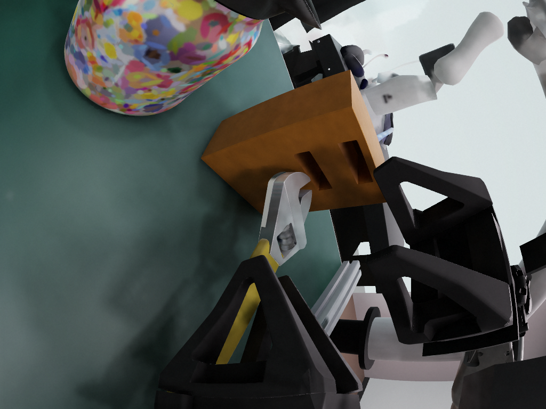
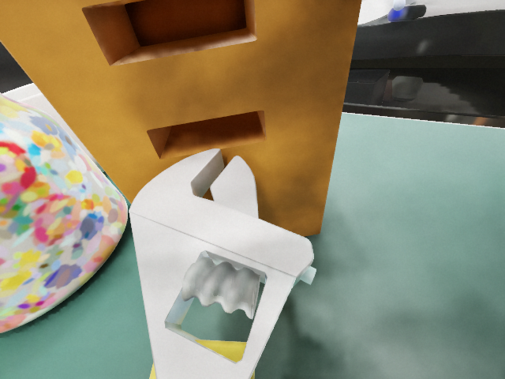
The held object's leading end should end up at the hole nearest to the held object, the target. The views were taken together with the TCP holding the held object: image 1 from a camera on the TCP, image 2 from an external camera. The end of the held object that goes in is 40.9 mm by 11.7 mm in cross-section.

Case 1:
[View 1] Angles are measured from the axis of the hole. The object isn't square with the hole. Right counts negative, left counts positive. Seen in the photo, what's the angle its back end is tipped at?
13°
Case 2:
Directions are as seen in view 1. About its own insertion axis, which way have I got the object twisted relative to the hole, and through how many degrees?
Clockwise, through 4 degrees.
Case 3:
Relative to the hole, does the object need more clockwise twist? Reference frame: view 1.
No.
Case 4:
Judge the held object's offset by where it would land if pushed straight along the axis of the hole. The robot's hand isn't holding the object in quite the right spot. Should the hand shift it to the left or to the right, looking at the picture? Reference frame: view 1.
It should shift it to the right.
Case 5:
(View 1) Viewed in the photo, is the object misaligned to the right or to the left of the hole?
Left
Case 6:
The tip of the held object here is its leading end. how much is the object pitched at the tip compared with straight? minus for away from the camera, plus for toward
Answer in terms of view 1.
-3°
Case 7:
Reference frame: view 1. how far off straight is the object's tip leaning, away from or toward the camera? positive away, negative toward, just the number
+3°
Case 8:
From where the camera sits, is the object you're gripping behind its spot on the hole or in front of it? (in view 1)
Behind
